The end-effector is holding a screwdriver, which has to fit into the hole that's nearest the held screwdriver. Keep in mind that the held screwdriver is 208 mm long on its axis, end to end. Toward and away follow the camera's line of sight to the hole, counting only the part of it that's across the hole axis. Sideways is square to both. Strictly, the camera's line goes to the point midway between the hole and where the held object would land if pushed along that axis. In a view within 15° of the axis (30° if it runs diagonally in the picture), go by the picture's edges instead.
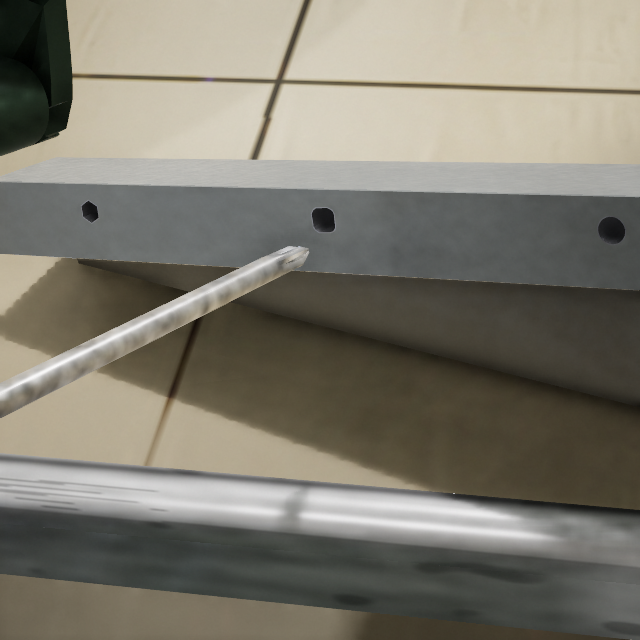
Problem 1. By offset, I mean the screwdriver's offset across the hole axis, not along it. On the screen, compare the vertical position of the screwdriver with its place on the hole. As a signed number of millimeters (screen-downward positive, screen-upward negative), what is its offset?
+5 mm
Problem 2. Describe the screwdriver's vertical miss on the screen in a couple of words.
Too far down
